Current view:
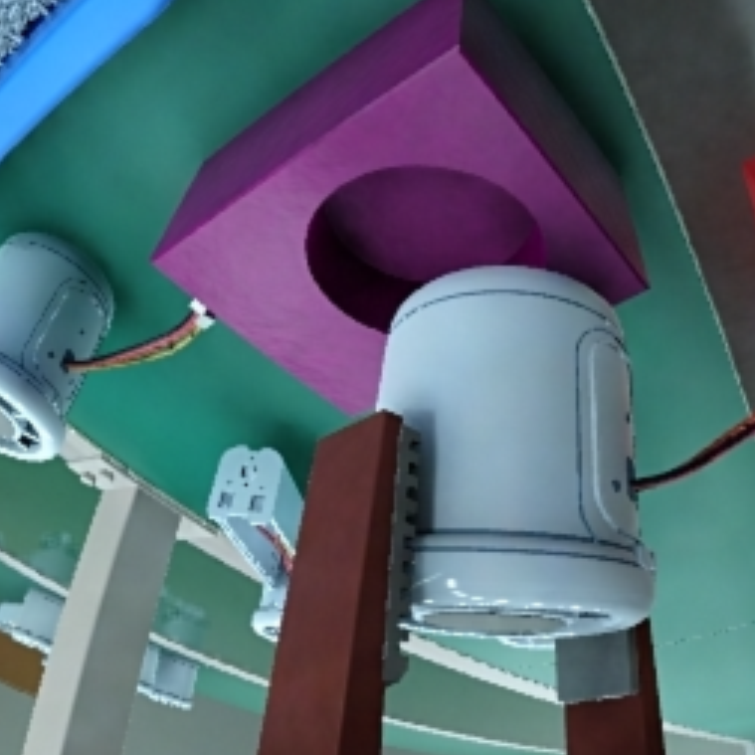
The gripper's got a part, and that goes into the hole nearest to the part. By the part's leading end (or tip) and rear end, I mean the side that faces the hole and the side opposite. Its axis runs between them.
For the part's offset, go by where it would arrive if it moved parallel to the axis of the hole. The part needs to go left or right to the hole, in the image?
Left
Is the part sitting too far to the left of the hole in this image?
No
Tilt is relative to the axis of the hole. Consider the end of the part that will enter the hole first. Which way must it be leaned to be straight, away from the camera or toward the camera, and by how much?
Away from the camera, 9°
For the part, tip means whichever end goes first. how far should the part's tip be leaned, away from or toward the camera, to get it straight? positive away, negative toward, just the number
+9°
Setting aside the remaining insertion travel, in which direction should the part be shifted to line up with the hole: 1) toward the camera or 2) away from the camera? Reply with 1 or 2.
1
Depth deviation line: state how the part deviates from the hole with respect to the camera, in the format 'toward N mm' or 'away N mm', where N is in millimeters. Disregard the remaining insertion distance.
away 12 mm
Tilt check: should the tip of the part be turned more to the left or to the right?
left
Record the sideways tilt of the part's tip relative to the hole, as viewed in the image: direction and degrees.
Right, 2°
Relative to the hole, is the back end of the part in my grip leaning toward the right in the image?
No
